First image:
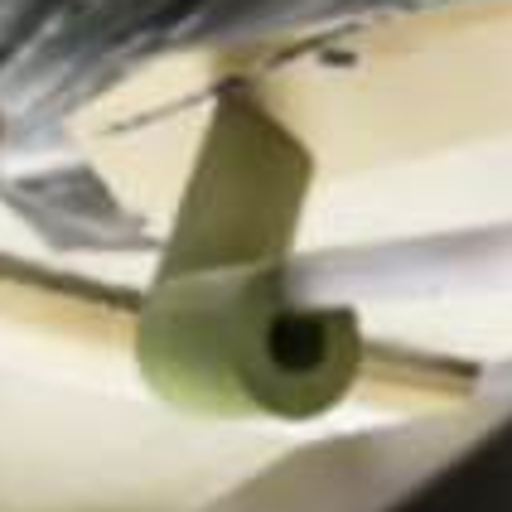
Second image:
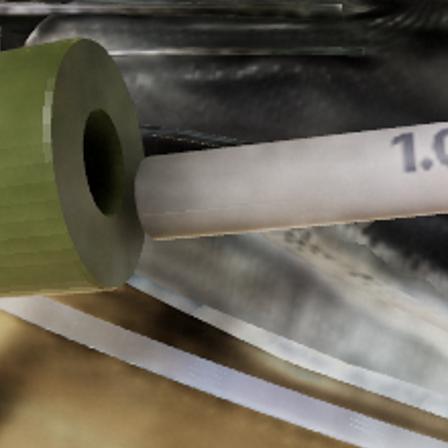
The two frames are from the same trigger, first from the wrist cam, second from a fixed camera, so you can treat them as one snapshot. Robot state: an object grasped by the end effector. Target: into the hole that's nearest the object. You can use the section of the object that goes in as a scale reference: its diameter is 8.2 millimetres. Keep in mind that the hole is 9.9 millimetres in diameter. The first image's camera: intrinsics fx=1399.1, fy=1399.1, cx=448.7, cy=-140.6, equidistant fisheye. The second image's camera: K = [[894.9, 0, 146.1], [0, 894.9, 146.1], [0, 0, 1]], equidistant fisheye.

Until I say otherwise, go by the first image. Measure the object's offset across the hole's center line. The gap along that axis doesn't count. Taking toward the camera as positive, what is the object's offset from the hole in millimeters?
-1.4 mm

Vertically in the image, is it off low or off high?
High
